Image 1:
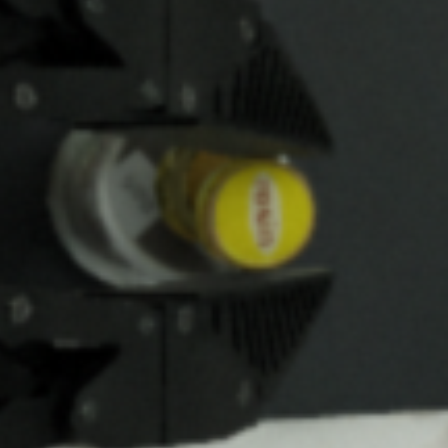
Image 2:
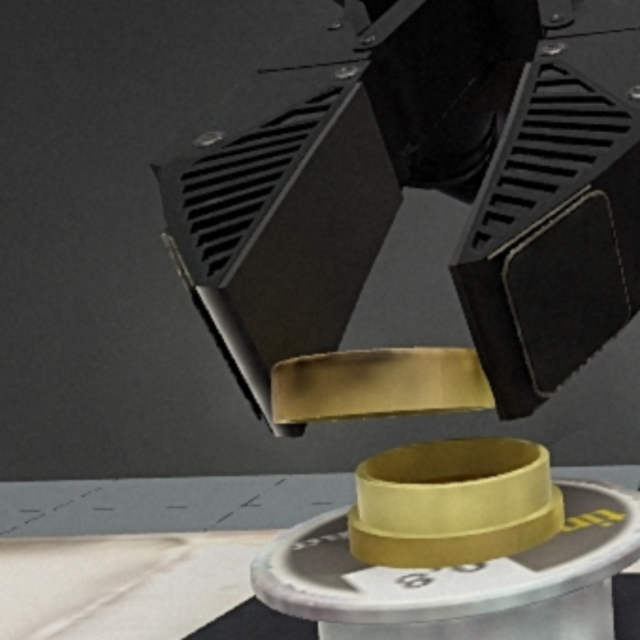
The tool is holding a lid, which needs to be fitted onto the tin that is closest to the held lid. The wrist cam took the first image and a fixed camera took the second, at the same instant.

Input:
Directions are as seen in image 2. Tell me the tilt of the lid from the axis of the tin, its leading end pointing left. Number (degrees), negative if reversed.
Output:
1

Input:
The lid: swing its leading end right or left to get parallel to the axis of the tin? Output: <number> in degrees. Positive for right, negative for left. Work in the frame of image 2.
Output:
1

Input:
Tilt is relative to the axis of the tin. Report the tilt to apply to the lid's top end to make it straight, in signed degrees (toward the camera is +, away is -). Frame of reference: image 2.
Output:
+13°

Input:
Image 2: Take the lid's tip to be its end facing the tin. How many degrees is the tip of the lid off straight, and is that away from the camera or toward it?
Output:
13°, toward the camera

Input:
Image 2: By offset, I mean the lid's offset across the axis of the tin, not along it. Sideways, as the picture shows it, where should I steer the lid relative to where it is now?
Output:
Further right

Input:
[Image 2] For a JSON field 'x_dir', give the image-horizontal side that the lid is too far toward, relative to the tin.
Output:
left
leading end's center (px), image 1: (252, 213)
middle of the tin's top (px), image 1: (230, 185)
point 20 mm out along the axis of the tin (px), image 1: (274, 177)
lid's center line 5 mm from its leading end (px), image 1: (260, 213)
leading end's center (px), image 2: (388, 414)
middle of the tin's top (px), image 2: (454, 459)
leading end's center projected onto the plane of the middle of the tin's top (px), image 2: (392, 463)
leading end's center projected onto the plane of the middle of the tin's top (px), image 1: (237, 215)

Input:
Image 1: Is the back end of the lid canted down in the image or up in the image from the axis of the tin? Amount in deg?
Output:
down, 1°
